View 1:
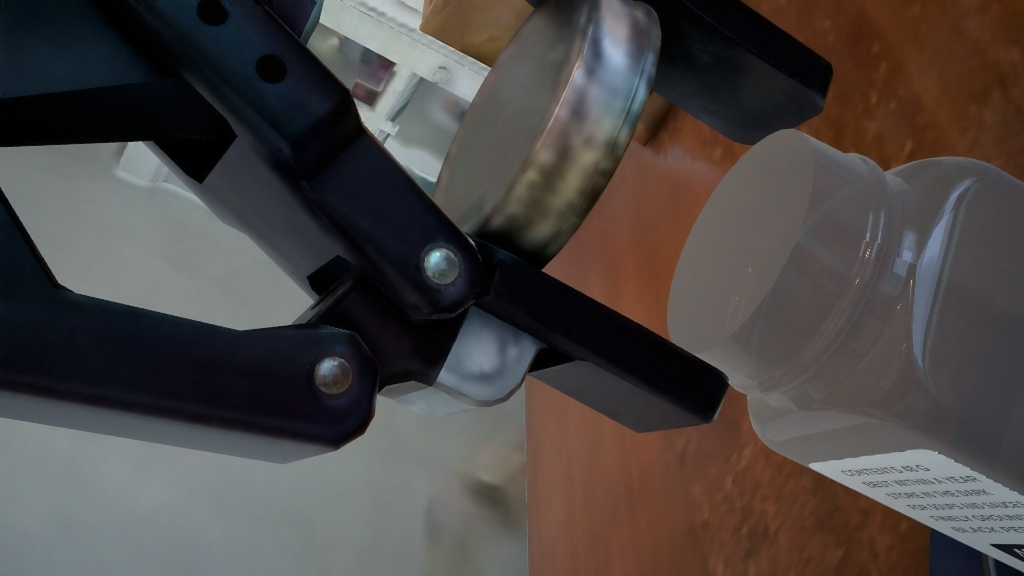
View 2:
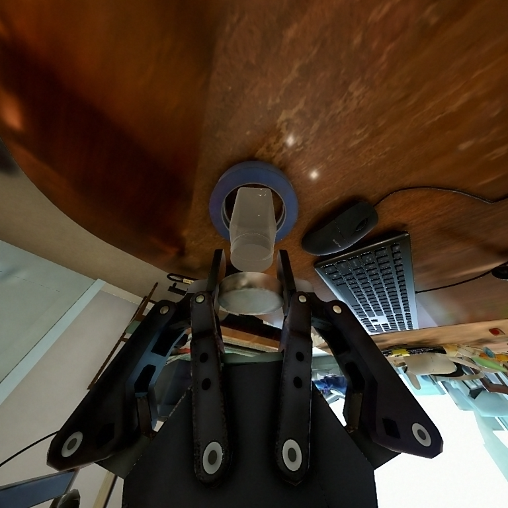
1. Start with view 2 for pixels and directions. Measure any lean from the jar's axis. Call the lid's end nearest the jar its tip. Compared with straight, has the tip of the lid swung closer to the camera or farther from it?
closer
